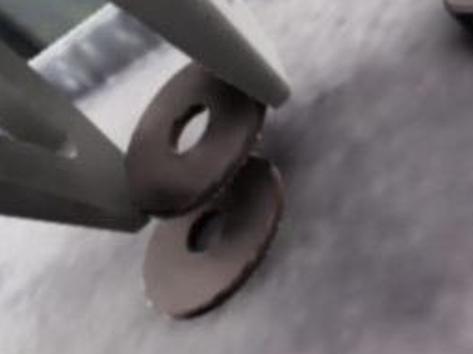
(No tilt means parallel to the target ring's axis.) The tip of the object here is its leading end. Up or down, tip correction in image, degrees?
Down 3°
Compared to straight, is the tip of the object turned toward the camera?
No
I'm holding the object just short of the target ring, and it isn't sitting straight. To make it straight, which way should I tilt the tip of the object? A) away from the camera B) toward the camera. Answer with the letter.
B
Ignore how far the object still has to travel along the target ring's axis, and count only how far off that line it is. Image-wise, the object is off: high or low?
High
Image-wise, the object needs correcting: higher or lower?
Lower
